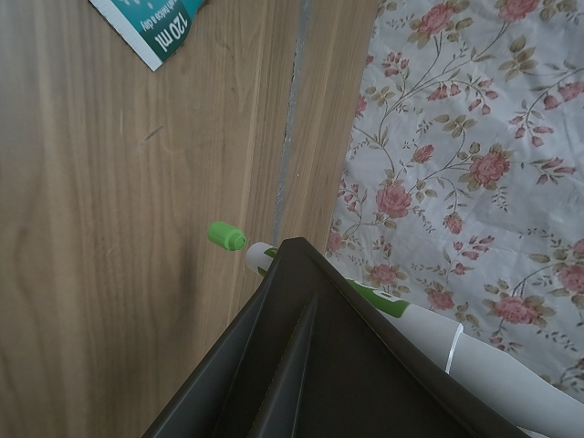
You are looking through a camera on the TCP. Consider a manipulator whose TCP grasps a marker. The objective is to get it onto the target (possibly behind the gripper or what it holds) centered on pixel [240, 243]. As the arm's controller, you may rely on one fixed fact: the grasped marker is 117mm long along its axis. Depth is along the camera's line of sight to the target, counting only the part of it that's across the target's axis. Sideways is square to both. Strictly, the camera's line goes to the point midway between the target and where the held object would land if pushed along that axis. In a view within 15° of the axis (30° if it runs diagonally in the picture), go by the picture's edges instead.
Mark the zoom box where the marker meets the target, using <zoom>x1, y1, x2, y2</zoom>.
<zoom>200, 190, 300, 290</zoom>
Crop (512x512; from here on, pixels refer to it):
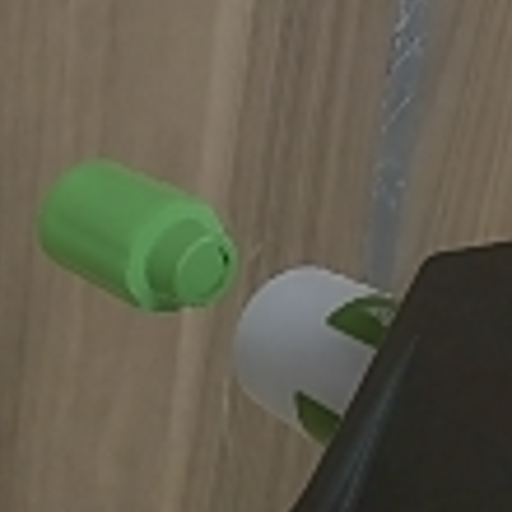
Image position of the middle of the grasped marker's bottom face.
[296, 337]
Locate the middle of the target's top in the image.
[209, 272]
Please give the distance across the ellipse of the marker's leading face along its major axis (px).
150 px
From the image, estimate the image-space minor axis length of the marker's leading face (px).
117 px
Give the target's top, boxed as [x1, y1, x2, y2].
[176, 234, 239, 310]
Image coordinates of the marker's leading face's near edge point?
[240, 310]
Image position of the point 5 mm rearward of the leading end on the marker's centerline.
[319, 349]
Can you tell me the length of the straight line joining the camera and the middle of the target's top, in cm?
14.0 cm
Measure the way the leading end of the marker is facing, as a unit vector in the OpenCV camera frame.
[-0.65, -0.14, 0.74]
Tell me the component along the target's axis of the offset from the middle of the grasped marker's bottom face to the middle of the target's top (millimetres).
22.6 mm
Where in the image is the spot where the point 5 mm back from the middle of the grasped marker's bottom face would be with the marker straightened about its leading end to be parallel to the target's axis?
[326, 352]
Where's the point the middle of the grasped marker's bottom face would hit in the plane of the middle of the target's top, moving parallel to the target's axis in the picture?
[174, 276]
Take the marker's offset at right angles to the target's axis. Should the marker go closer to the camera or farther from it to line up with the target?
Farther
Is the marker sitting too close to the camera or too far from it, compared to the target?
Too close
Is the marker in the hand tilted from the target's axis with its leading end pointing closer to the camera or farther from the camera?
Farther
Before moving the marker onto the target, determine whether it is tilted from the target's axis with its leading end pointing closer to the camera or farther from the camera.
Farther
